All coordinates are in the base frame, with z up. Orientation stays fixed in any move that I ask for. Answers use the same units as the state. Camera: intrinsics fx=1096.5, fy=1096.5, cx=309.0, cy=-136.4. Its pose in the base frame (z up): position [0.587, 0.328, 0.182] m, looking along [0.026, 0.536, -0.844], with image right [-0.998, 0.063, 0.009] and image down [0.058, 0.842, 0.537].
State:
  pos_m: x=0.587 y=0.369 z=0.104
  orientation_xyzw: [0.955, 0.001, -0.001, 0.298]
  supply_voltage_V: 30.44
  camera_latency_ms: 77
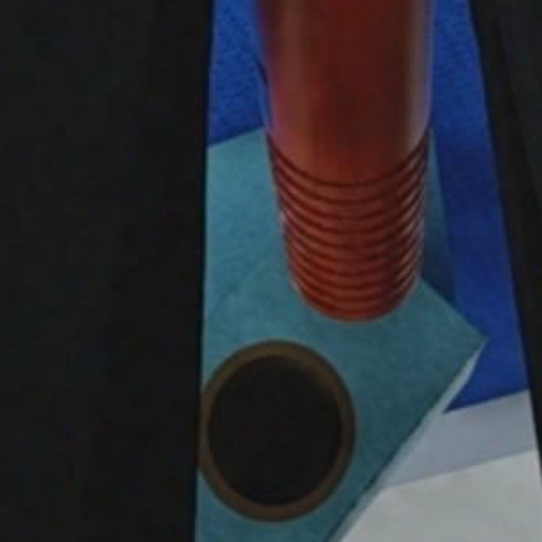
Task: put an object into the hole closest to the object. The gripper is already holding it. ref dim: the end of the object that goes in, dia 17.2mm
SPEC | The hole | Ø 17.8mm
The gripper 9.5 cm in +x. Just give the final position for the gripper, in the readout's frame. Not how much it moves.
x=0.682 y=0.369 z=0.104
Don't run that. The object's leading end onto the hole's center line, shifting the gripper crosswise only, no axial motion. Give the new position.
x=0.599 y=0.376 z=0.119
